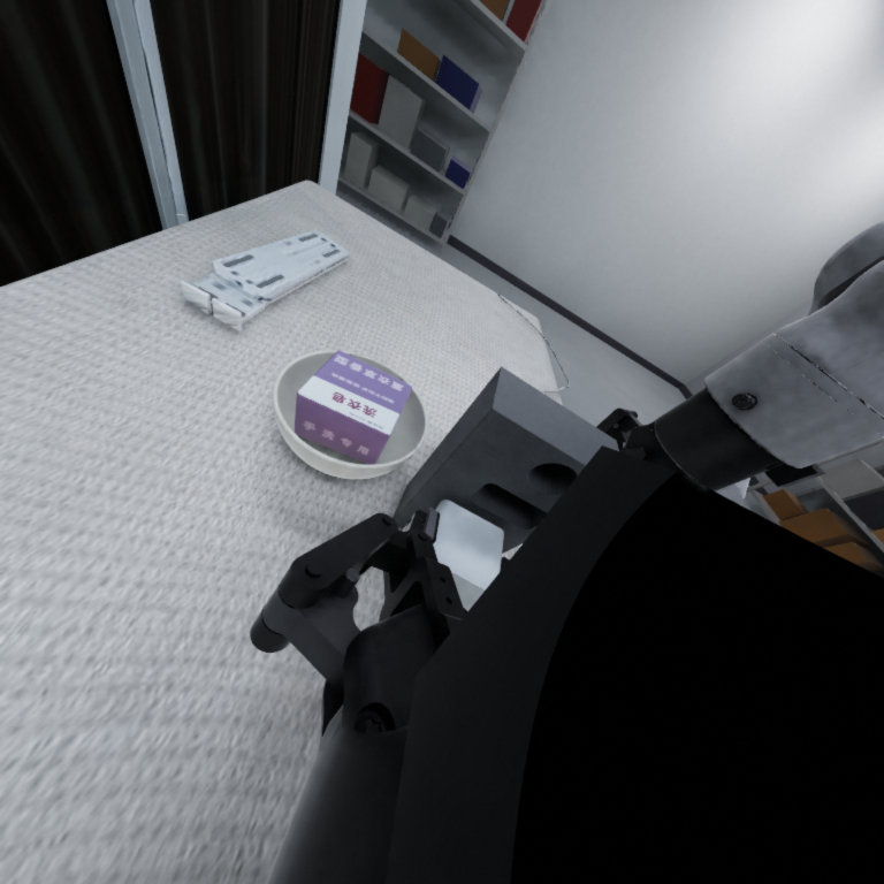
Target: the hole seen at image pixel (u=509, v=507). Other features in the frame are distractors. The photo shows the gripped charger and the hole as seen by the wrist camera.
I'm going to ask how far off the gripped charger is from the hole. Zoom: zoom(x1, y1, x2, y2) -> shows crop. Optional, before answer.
zoom(390, 440, 610, 660)
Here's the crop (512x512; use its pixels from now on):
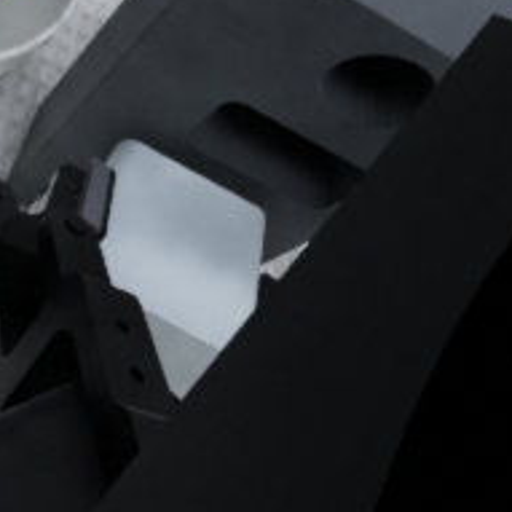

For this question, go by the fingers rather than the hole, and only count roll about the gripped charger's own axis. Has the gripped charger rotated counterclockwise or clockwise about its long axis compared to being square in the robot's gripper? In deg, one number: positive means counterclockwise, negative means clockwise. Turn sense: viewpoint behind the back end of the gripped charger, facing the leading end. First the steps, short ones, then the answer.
Across its leading end, its midline runs from x=107, y=160 to x=250, y=239
Square in the fingers, that would run from x=111, y=154 to x=244, y=244
So it's rolled about 7° counterclockwise
Answer: +7

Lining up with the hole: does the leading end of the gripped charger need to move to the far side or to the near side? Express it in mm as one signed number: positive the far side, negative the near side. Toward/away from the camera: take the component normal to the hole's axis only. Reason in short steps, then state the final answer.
Leading end at x=178, y=199, hole at x=277, y=159
Gap along the axis ≈ 9.4 mm
Pushed straight in, it lands at x=184, y=173
Its miss has a component of 32.6 px to the far side
Scale that way ≈ 1.9 px/mm
Offset = 32.6 / 1.9 = 17.2 mm
Answer: -17.2

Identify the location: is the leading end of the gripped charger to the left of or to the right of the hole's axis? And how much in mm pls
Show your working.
Leading end at x=178, y=199, hole at x=277, y=159
Gap along the axis ≈ 9.4 mm
Pushed straight in, it lands at x=184, y=173
Its miss has a component of 89.6 px left
Scale that way ≈ 3.42 px/mm
Offset = 89.6 / 3.42 = 26.2 mm
Answer: left, 26.2 mm

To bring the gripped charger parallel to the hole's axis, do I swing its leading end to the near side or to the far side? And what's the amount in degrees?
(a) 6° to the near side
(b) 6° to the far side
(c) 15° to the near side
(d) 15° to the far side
c

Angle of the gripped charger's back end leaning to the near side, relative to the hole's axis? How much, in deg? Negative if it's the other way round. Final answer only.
+15

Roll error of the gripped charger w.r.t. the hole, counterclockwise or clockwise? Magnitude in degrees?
counterclockwise, 7°

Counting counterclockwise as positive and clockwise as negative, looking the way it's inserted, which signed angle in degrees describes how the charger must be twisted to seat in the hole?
-7°

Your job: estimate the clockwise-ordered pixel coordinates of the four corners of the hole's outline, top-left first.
x=179, y=139, x=231, y=96, x=381, y=180, x=317, y=213

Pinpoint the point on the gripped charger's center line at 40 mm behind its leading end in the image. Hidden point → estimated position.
x=147, y=312

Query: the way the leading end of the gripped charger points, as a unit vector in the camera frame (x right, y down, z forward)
[0.27, -0.46, 0.85]

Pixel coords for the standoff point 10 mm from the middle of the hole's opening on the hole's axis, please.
x=274, y=189

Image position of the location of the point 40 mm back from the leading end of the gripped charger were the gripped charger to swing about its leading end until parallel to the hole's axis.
x=149, y=334
